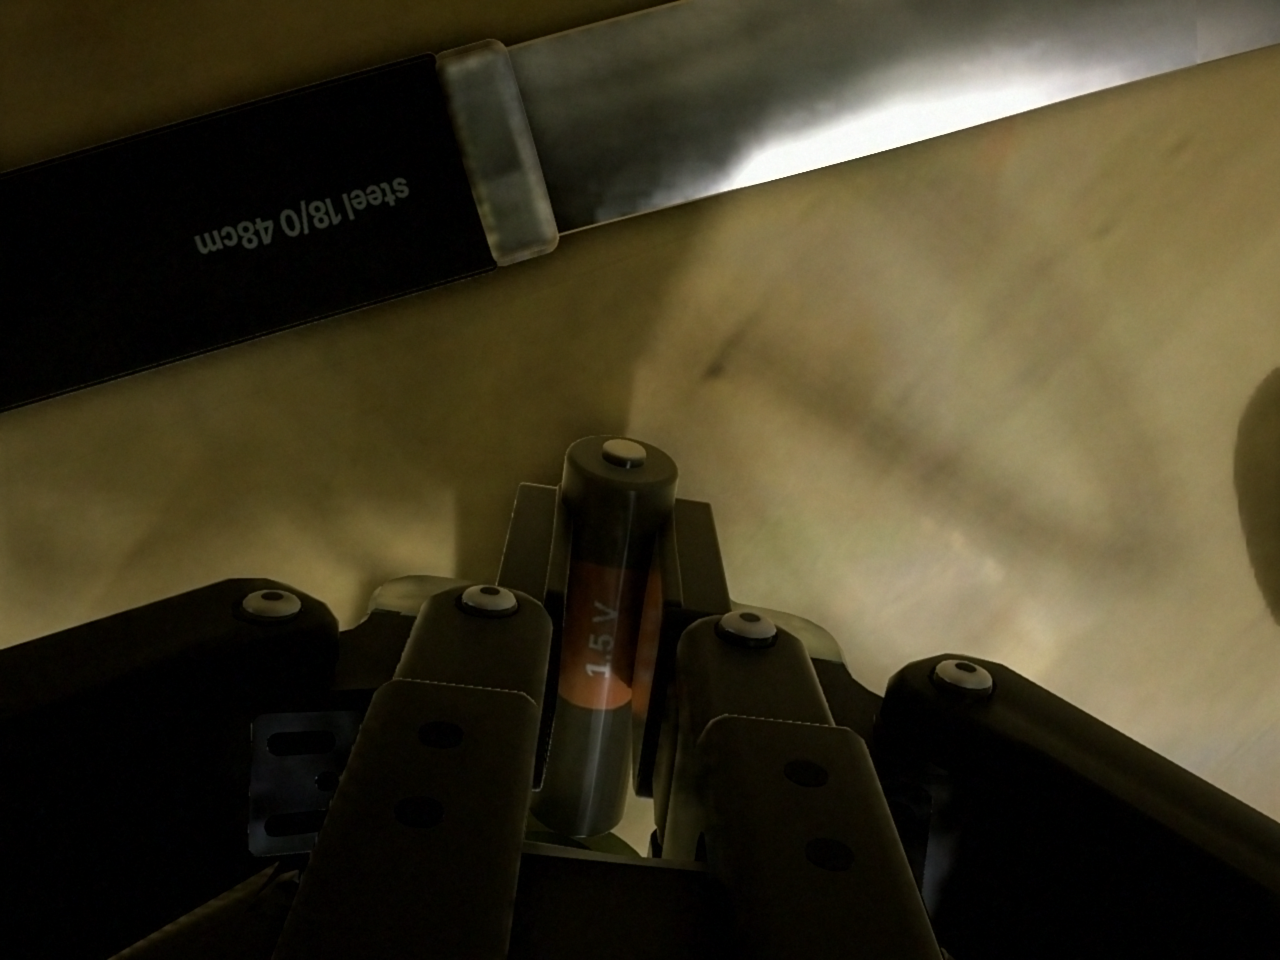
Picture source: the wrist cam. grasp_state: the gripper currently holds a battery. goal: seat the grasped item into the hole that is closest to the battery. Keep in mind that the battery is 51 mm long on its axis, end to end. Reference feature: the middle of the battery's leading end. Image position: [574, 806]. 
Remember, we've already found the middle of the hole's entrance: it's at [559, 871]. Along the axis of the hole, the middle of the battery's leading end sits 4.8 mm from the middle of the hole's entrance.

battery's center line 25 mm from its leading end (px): [602, 644]
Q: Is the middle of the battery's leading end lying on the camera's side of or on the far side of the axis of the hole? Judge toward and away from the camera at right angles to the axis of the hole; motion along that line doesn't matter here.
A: far side
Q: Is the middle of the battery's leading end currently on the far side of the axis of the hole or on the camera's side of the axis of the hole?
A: far side
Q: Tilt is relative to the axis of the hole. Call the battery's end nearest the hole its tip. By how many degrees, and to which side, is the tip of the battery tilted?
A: 7.3° to the right
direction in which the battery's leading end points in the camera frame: [-0.16, 0.90, 0.41]
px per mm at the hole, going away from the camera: 4.6
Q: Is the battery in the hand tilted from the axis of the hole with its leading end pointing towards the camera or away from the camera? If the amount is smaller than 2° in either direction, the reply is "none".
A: away
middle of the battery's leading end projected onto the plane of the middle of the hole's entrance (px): [563, 837]
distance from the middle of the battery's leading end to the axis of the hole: 7.7 mm
